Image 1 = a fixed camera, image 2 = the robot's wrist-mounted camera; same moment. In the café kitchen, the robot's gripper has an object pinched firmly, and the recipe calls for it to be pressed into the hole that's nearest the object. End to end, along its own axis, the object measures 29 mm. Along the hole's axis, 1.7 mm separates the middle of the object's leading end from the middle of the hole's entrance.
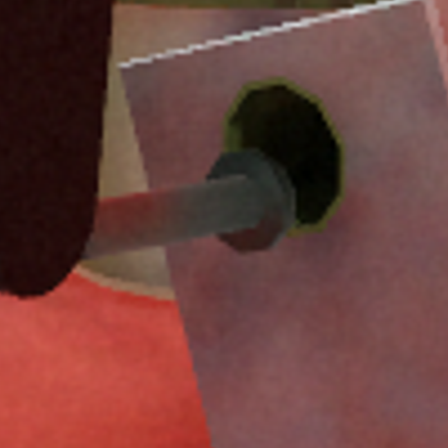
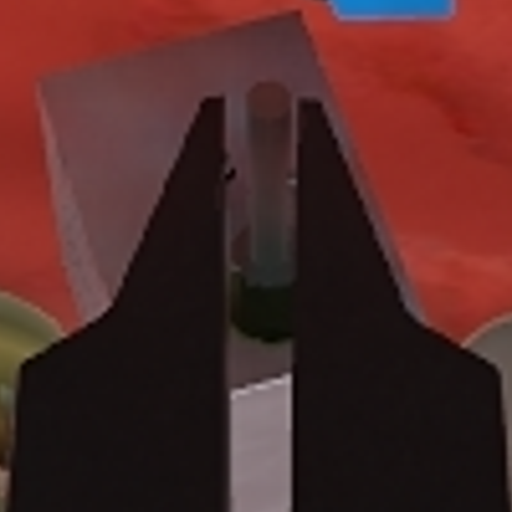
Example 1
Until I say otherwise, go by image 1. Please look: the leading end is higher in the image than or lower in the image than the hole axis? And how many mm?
lower, 2.1 mm
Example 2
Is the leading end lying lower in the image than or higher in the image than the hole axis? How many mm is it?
lower, 2.1 mm
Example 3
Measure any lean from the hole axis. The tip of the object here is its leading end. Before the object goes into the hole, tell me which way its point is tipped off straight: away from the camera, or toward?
Away
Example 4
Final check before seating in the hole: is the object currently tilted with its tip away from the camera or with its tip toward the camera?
It is tilted with its tip 2° away from the camera.
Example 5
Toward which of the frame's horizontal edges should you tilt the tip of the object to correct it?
Toward the top edge
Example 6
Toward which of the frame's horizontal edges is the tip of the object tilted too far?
Toward the bottom edge
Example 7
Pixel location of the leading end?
(268, 197)
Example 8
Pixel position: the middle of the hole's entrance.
(282, 157)
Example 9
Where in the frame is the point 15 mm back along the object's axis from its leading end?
(104, 227)
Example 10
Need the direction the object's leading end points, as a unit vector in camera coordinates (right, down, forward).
[0.75, -0.02, 0.66]
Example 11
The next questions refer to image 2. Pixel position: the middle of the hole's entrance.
(271, 295)
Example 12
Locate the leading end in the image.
(269, 263)
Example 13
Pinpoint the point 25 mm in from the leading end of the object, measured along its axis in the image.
(268, 124)
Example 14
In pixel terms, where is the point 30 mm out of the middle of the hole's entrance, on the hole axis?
(275, 101)
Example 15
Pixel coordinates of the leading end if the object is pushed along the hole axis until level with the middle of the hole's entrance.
(268, 273)
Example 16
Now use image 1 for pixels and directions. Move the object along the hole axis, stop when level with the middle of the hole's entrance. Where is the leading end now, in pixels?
(286, 192)
